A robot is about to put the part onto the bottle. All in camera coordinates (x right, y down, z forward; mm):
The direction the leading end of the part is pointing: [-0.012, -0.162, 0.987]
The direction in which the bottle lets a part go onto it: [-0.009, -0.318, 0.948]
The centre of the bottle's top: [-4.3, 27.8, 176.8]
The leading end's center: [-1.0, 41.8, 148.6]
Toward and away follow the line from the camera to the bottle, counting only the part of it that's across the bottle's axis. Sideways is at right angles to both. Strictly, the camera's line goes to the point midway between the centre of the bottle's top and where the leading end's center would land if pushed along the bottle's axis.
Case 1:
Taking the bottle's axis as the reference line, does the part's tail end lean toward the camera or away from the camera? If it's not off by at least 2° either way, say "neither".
toward
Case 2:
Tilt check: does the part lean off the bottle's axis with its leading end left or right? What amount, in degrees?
0°
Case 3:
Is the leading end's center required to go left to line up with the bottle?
yes
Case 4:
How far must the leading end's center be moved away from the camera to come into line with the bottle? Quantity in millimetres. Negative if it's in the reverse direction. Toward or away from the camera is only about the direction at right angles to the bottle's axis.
-4.3
